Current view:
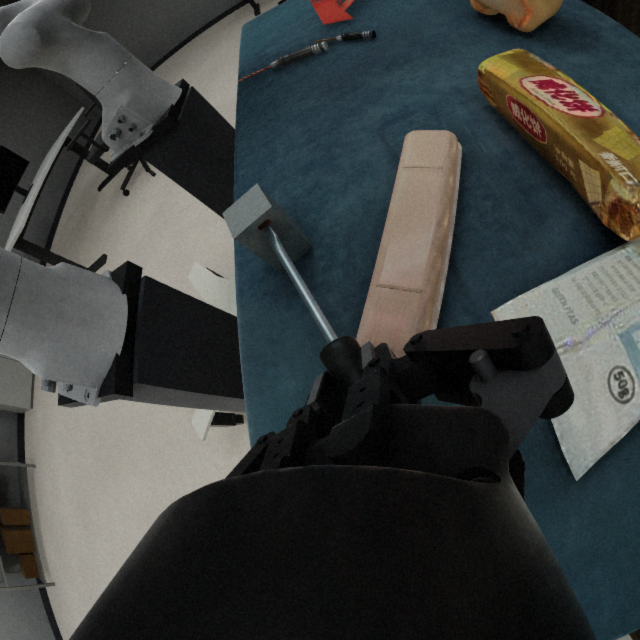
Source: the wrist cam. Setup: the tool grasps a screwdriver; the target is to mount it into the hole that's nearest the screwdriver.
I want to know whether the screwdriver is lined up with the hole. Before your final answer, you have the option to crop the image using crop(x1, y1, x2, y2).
crop(220, 180, 320, 280)
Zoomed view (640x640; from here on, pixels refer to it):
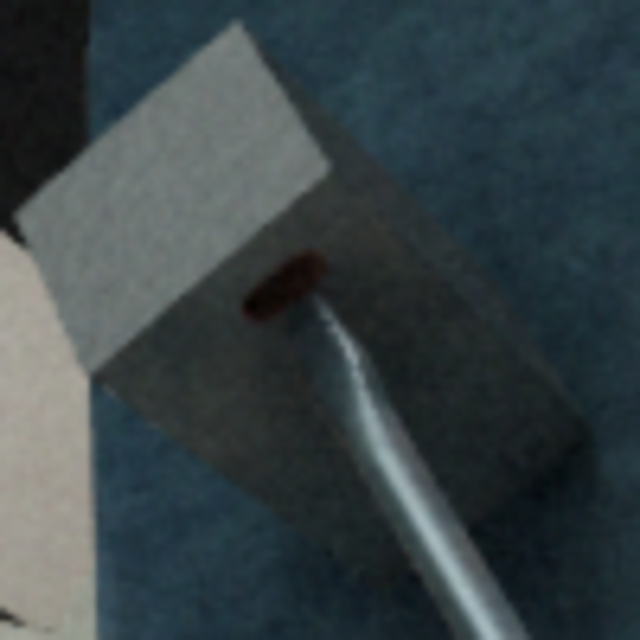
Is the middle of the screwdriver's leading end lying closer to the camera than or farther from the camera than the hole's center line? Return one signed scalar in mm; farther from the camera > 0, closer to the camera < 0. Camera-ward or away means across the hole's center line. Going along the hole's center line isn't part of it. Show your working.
Leading end at (302, 315), hole at (284, 287)
Gap along the axis ≈ 2.8 mm
Pushed straight in, it lands at (293, 300)
Its miss has a component of 16.2 px farther from the camera
Scale that way ≈ 6.48 px/mm
Offset = 16.2 / 6.48 = 2.5 mm
Answer: 2.5
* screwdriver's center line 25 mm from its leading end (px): (387, 457)
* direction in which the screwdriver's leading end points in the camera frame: [-0.45, -0.76, 0.47]
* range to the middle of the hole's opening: 23.2 cm
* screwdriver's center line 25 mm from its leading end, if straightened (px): (385, 460)
